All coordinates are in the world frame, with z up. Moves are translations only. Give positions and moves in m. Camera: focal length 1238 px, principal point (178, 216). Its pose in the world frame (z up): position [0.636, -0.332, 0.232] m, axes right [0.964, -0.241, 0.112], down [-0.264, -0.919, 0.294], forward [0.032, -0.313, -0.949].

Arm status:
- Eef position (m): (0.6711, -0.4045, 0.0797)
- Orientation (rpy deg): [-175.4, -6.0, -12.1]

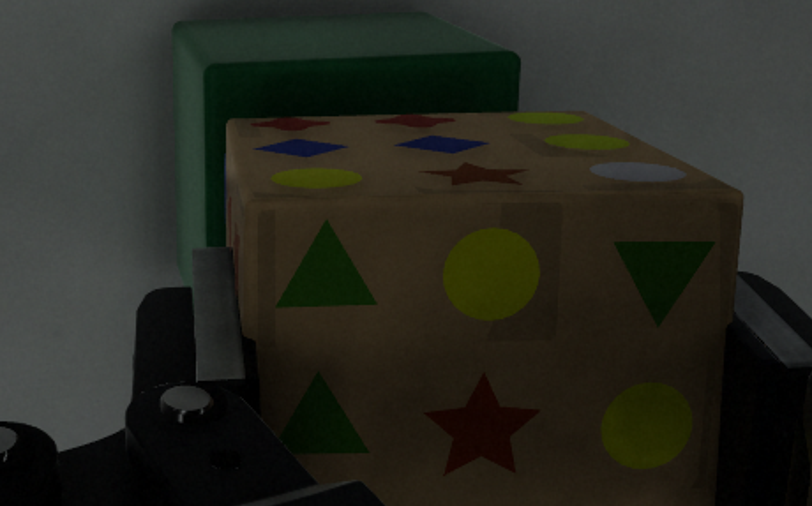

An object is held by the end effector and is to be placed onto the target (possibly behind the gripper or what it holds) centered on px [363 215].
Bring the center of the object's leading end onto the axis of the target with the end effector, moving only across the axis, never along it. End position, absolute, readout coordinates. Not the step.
(0.6696, -0.3954, 0.0797)
